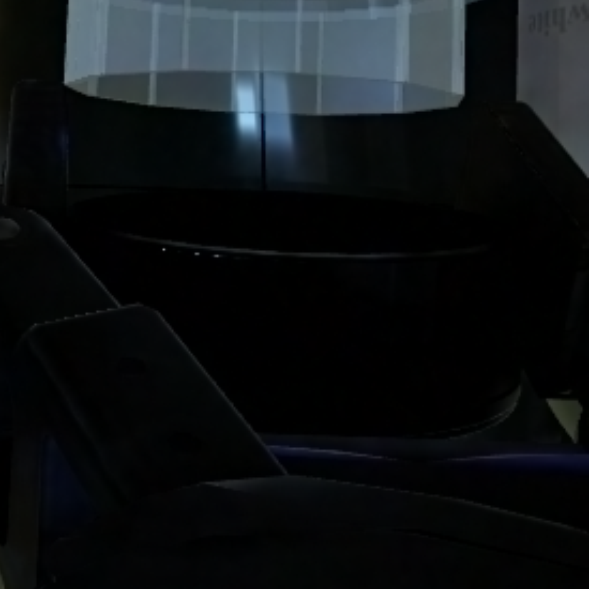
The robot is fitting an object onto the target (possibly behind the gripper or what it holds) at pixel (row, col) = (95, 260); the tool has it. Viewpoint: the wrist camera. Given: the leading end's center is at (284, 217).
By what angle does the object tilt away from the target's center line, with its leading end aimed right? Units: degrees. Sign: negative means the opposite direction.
0

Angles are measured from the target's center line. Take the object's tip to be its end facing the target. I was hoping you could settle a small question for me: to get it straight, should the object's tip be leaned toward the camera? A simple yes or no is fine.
No

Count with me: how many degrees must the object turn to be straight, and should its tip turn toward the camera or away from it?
9 degrees, away from the camera.

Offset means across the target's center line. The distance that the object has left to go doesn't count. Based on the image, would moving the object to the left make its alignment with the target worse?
No

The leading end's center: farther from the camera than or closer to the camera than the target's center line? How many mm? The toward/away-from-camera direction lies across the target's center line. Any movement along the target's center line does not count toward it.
Hard to tell from this view: probably between 10 mm closer and 1 mm farther. I'd look again from closer, or from another side.
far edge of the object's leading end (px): (283, 190)
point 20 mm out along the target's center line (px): (254, 256)
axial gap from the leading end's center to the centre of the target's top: 15 mm
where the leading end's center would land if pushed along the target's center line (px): (288, 96)
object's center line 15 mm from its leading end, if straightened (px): (280, 341)
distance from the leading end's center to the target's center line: 3 mm
